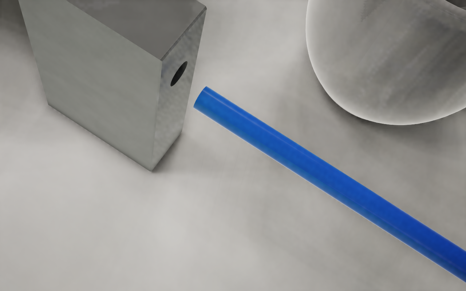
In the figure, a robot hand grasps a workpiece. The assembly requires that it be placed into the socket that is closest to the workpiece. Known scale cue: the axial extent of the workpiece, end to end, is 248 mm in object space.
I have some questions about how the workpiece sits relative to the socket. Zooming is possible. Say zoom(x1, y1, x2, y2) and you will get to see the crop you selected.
zoom(150, 40, 290, 180)
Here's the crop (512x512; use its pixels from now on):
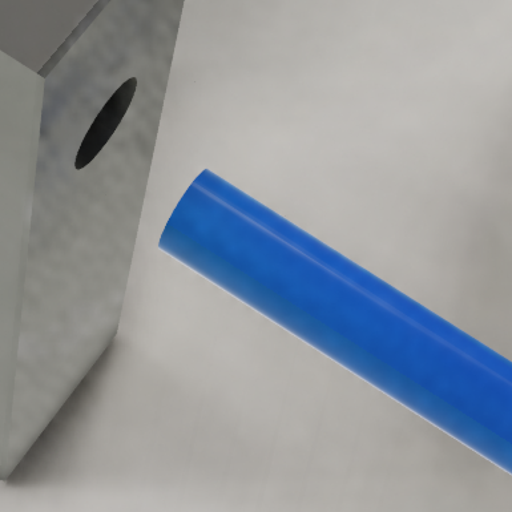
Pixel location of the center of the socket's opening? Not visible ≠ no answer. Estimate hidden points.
(106, 123)
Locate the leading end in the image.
(182, 207)
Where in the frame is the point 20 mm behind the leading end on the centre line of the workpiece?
(377, 334)
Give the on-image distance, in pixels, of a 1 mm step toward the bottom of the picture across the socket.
11.4
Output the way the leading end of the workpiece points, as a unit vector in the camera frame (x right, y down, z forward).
[-0.83, -0.55, 0.10]
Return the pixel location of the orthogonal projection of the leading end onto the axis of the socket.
(203, 185)
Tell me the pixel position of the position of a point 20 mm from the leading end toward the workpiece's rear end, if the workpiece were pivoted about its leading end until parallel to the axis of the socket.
(378, 333)
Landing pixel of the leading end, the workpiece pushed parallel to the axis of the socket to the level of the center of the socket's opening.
(83, 144)
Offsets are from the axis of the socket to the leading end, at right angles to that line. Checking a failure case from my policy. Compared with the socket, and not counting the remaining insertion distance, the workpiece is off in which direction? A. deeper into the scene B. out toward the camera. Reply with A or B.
B
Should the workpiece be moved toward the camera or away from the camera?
away from the camera
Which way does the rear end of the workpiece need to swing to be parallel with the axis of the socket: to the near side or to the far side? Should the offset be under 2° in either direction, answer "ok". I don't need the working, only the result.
ok
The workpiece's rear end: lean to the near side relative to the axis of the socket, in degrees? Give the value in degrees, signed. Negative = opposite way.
0.9
